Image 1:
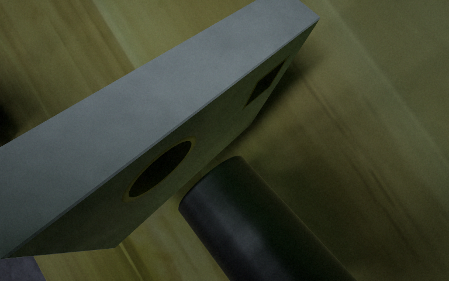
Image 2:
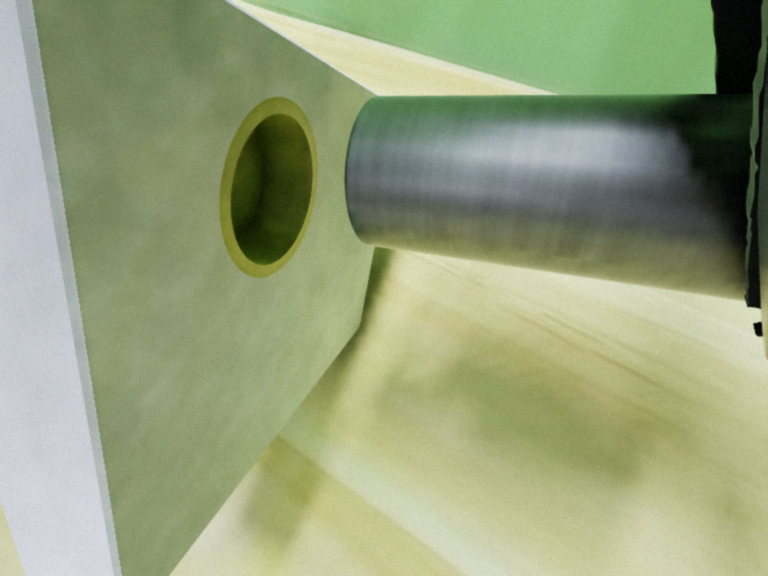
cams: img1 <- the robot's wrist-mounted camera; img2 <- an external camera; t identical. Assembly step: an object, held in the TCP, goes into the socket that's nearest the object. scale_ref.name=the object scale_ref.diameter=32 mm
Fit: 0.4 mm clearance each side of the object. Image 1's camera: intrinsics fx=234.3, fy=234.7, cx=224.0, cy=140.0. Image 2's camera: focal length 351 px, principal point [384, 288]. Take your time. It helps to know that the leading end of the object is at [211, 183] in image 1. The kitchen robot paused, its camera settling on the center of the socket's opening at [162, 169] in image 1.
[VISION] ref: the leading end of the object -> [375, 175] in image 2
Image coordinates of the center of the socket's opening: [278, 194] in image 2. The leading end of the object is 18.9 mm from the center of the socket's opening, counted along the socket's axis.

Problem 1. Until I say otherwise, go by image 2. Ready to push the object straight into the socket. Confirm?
Not yet. Tilt the object's rear end 7° down in the image and 8° farther from the camera, pivoting on its leading end. Move the object 0.0089 m down in the image and 0.0076 m closer to the camera. Then push it straight in.
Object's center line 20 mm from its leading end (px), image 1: [245, 224]
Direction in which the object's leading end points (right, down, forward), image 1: [-0.64, -0.70, 0.32]
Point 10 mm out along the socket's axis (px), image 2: [319, 204]
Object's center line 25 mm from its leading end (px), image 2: [487, 183]
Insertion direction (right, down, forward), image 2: [-0.95, -0.27, 0.18]
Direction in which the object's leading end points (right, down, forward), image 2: [-0.93, -0.18, 0.33]
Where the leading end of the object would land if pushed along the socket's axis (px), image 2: [301, 158]
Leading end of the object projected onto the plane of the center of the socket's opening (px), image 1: [178, 149]
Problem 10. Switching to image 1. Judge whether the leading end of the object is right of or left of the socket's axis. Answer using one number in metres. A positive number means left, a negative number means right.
-0.0102
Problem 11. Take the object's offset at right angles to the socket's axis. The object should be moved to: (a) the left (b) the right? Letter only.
a
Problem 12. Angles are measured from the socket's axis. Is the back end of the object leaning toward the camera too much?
Yes
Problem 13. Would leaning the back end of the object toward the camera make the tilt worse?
Yes
